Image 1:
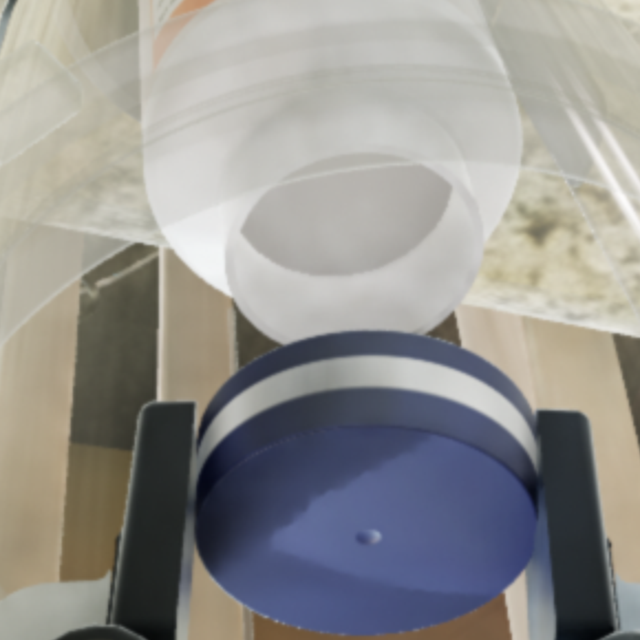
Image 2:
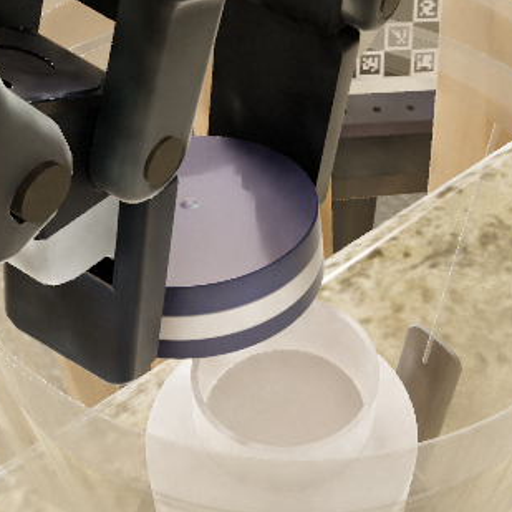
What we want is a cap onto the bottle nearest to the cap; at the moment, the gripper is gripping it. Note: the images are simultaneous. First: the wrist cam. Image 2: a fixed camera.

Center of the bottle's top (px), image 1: [356, 254]
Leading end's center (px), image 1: [369, 443]
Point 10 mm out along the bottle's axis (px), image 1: [367, 304]
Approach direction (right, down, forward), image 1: [-0.20, -0.51, 0.84]
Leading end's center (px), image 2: [198, 271]
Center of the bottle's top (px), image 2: [286, 369]
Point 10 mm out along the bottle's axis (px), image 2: [287, 335]
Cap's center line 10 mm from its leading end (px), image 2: [192, 221]
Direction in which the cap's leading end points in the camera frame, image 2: [-0.06, 0.76, 0.65]
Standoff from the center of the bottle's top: 14.9 mm
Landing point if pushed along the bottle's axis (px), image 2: [203, 325]
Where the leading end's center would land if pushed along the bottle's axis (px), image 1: [354, 363]

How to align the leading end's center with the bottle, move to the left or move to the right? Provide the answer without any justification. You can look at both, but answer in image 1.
Right

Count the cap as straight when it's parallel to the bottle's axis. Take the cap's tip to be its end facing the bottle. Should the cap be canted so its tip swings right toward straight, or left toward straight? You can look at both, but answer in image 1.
Left

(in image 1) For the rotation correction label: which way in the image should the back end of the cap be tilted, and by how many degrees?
Right, 9°

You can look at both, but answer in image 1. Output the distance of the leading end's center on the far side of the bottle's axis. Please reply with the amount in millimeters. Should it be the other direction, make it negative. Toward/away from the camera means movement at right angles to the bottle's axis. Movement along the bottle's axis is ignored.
16.7

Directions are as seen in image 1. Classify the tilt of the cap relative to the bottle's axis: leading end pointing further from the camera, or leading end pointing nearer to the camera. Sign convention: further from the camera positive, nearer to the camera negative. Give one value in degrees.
-7
